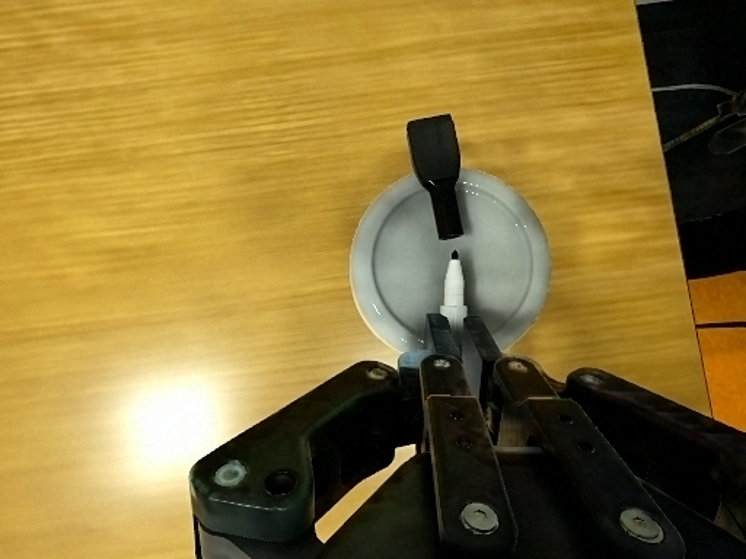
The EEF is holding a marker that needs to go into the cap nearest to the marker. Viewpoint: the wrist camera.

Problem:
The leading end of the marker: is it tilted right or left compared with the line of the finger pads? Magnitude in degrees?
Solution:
0 degrees
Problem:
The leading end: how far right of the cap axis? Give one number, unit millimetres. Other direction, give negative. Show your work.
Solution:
Leading end at [455, 249], cap at [451, 237]
Gap along the axis ≈ 5.3 mm
Pushed straight in, it lands at [452, 235]
Its miss has a component of 1.2 px right
Scale that way ≈ 2.69 px/mm
Offset = 1.2 / 2.69 = 0.4 mm
Final answer: 0.4
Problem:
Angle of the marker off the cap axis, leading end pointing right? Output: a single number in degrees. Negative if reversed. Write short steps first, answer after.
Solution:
Leading end at [455, 249]
20 mm back along its center line: [453, 302]
If it were straight, that would be at [465, 302]
The difference has a component of 11.8 px left
At about 2.74 px/mm, that's 11.8 / 2.74 = 4.3 mm
Its rear end leans asin(4.3 / 20) = 12° that way, so its leading end points right
Final answer: 12
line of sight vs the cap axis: 82 degrees
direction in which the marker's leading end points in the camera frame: [0.03, -1.00, 0.04]
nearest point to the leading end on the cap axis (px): [454, 250]
